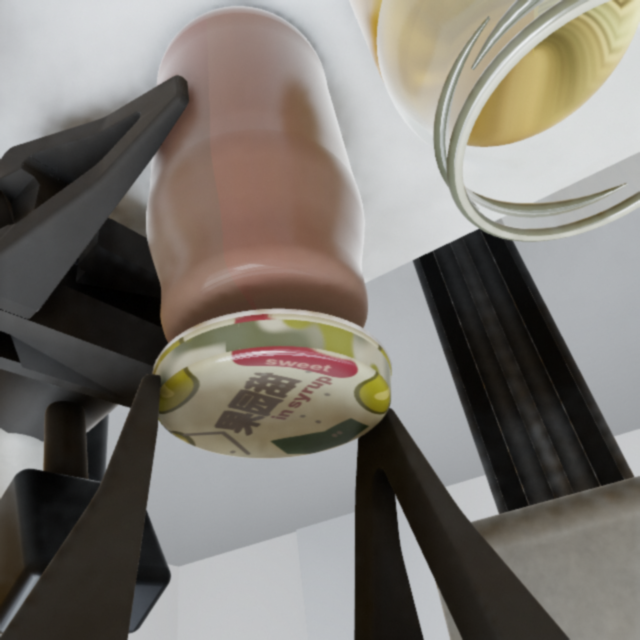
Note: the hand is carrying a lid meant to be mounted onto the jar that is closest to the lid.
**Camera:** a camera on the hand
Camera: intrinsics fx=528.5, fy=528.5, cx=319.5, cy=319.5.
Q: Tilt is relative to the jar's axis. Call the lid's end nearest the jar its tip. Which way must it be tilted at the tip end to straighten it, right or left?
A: left
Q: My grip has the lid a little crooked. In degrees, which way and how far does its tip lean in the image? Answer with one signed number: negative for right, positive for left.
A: -3.9°
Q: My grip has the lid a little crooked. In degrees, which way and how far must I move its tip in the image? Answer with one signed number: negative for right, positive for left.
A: 3.9°
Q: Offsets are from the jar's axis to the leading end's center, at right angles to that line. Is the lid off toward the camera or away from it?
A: away
